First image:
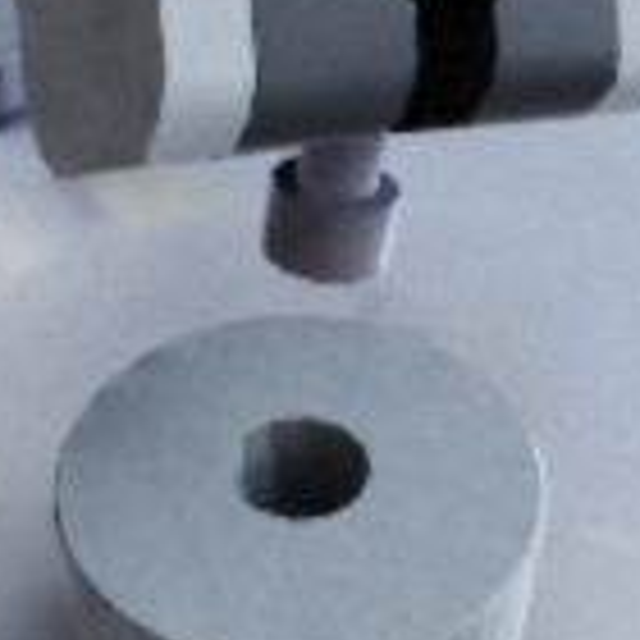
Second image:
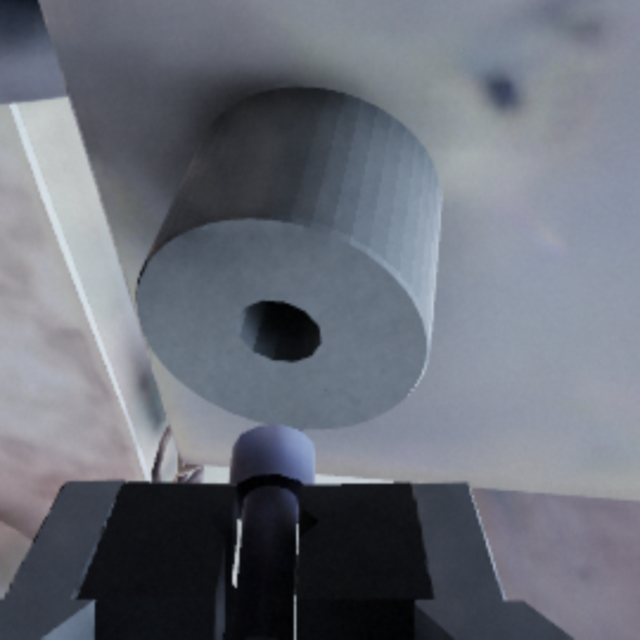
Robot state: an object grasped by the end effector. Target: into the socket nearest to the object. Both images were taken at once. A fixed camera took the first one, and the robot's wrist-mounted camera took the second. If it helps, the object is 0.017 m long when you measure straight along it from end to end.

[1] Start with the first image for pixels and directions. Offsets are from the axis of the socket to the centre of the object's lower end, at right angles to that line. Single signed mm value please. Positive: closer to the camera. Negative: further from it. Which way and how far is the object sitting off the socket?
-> -4
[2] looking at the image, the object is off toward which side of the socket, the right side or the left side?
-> the right side
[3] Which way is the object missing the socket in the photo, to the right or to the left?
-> It's missing it to the right.
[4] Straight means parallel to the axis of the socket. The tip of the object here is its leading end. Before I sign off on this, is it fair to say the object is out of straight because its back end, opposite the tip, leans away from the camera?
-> Yes
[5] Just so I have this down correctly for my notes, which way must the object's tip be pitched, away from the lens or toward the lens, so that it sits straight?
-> Away
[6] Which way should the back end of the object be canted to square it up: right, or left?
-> It should be canted left.
